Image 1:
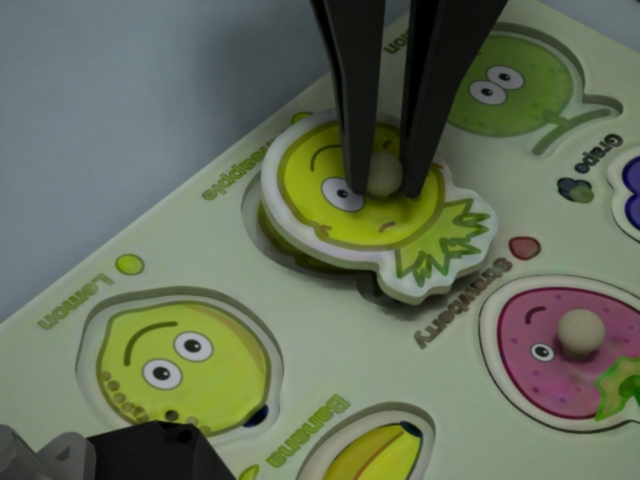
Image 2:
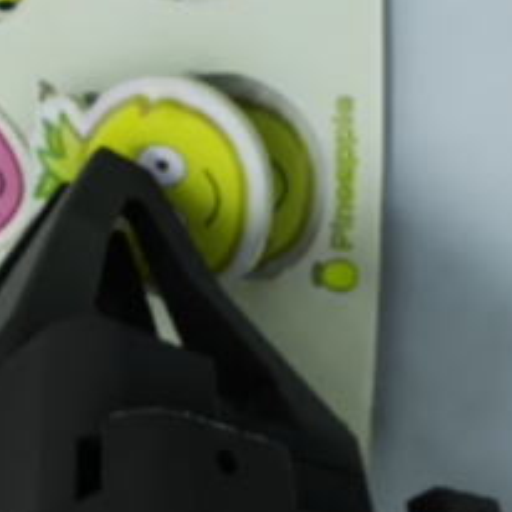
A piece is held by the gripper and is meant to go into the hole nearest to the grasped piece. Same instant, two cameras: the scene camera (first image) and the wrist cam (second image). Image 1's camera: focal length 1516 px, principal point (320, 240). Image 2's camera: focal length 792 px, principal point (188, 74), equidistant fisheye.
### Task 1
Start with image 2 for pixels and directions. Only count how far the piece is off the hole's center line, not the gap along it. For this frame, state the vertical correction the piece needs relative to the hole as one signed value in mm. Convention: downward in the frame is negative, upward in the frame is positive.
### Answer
-1.5 mm

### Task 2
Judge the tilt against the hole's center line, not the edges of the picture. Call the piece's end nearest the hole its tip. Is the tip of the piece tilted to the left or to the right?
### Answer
The tip is tilted to the right.

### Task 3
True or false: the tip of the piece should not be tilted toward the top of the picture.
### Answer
False

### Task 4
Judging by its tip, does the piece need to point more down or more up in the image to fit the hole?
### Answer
up
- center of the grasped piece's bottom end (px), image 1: (377, 204)
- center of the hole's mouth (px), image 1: (357, 220)
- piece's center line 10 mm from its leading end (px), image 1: (383, 182)
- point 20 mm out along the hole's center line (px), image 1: (361, 169)
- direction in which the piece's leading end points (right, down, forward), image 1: [-0.13, 0.58, 0.80]
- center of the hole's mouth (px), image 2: (192, 182)
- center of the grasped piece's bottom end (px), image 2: (143, 186)
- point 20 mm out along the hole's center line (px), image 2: (160, 205)
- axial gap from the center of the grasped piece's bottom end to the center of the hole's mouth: 12.7 mm
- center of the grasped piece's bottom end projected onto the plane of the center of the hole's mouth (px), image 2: (164, 173)
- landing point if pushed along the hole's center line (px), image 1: (373, 237)

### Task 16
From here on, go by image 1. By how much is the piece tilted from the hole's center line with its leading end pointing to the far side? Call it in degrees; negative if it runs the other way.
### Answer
6

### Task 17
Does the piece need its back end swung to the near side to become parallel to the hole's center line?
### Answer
no
